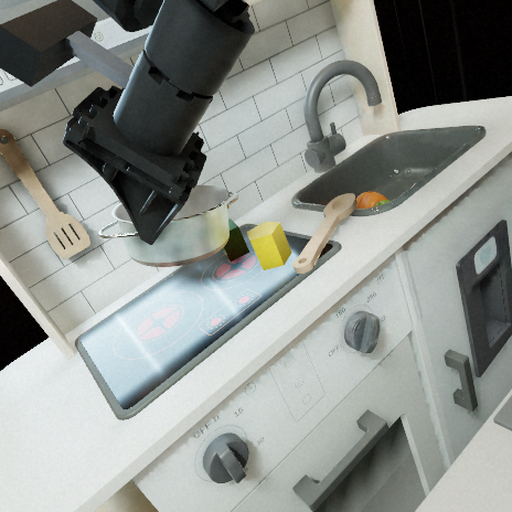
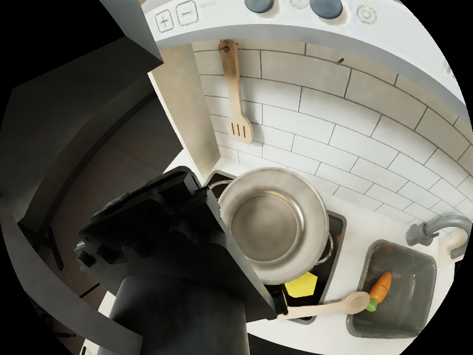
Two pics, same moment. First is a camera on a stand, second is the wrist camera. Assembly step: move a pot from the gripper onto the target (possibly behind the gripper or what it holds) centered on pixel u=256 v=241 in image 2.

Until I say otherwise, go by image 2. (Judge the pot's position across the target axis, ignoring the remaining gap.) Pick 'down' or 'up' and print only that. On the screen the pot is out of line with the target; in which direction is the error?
up

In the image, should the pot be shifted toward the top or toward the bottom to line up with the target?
Toward the bottom

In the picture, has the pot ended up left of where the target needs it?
No

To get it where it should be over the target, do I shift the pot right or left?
left

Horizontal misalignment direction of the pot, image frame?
right

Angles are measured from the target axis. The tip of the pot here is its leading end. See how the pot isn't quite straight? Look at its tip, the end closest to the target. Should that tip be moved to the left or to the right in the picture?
Right

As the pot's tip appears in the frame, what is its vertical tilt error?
Tip tilted up

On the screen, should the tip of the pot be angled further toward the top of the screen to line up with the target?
No

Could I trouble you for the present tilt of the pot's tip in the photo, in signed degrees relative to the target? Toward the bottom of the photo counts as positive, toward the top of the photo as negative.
-13°
